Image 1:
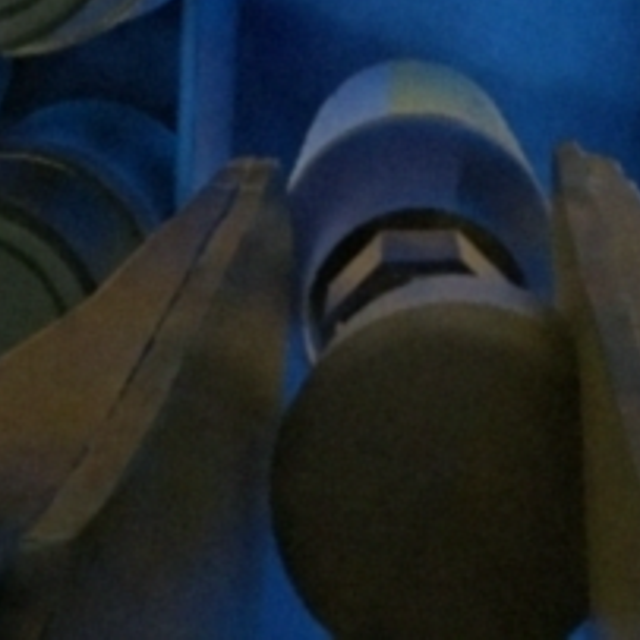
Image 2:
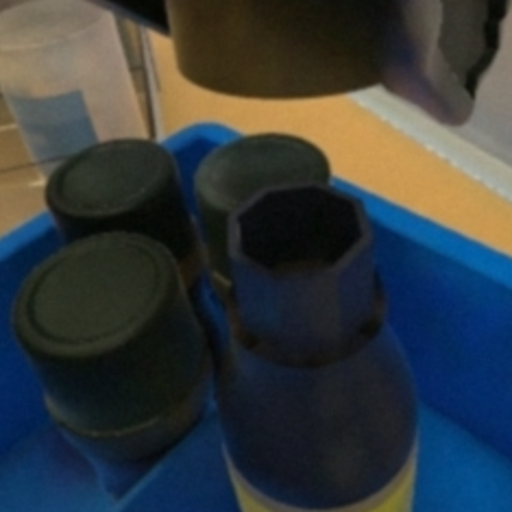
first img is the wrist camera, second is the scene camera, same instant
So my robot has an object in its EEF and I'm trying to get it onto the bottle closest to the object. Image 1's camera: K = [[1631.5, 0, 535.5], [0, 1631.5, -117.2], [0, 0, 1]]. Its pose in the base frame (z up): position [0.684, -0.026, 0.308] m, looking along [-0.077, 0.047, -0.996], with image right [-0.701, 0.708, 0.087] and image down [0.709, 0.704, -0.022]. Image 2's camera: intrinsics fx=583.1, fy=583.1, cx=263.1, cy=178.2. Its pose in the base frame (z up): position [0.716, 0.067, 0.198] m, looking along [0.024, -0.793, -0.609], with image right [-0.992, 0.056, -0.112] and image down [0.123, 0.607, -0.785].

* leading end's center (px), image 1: (458, 438)
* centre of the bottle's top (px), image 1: (421, 358)
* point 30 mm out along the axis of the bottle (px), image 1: (428, 456)
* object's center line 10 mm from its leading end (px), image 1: (455, 465)
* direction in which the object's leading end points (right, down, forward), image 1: [-0.03, 0.13, 0.99]
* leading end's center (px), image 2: (299, 51)
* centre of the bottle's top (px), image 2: (297, 226)
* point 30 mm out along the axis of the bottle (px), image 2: (276, 23)
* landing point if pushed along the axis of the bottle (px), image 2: (314, 231)
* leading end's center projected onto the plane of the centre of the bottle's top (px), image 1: (447, 353)
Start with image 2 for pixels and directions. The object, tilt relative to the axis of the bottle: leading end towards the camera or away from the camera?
towards
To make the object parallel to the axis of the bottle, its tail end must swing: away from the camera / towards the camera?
towards
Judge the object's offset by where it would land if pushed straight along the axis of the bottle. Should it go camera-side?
No.
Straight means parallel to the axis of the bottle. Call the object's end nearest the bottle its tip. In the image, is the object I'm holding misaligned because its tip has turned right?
No
